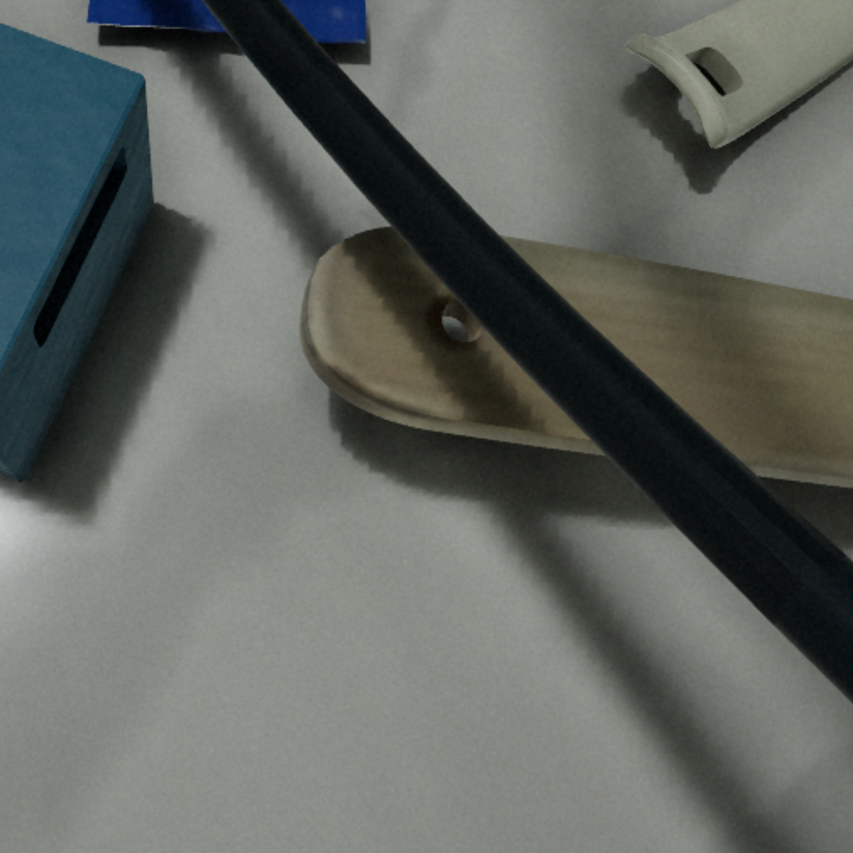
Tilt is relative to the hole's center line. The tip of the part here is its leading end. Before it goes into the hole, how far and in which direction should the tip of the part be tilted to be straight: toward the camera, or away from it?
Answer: 5° away from the camera
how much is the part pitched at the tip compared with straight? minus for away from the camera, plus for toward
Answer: +5°
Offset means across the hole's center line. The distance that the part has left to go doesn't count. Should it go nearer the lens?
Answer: Yes
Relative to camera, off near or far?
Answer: Far
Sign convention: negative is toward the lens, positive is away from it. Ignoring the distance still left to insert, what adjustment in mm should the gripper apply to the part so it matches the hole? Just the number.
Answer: -2.0
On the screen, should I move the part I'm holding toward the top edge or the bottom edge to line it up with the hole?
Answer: bottom
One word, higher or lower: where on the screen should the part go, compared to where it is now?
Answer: lower
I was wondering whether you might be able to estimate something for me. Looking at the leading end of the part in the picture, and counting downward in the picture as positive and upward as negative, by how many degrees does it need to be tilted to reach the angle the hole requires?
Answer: -10°
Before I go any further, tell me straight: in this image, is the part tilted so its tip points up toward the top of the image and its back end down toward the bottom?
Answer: No
